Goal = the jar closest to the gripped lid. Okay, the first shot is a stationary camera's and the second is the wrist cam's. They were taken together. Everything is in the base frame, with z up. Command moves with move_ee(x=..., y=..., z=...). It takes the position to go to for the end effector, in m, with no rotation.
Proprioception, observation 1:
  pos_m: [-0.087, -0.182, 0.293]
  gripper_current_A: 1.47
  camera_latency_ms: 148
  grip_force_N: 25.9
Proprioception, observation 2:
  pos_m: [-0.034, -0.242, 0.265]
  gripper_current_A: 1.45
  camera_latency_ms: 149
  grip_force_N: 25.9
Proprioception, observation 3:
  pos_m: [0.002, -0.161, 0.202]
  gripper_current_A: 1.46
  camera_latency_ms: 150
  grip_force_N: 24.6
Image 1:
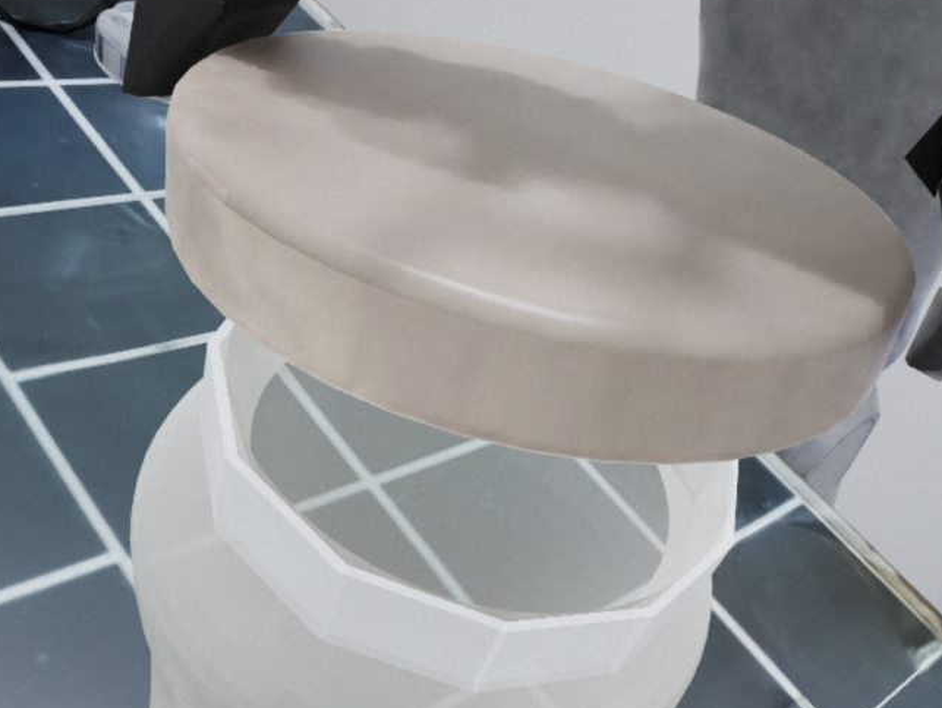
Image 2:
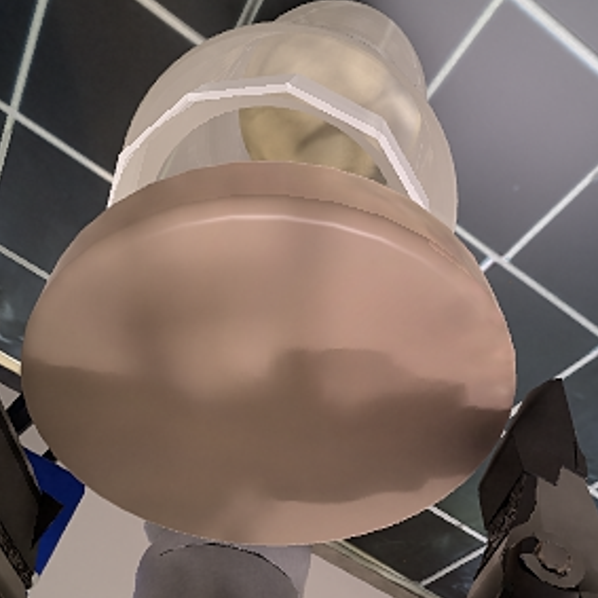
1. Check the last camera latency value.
150 ms
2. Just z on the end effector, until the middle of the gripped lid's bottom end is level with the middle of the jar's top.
move_ee(x=0.002, y=-0.161, z=0.192)
